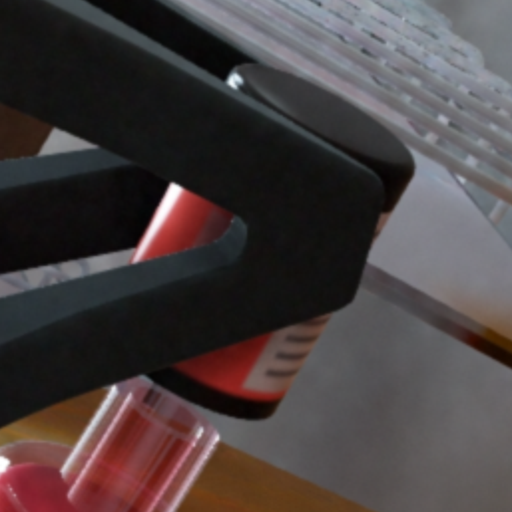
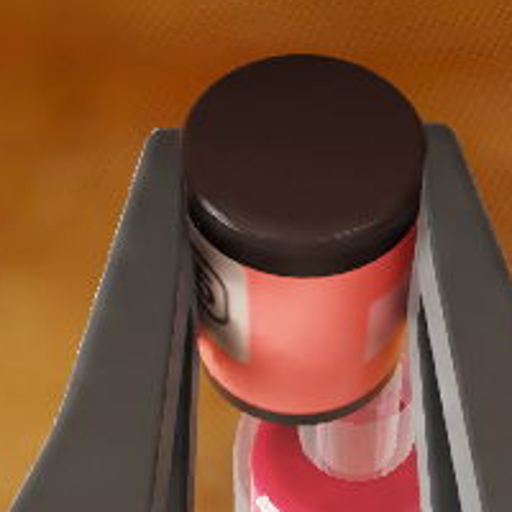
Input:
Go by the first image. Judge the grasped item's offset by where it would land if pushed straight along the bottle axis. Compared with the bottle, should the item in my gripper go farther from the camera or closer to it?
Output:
It should go closer to the camera.
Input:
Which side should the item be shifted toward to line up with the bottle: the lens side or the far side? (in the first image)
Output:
the lens side
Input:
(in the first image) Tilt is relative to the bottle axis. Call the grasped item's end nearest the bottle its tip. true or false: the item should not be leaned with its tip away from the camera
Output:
true
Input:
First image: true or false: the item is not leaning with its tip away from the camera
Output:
false
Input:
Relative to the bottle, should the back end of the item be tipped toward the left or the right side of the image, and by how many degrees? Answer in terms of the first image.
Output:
Toward the right side, 3 degrees
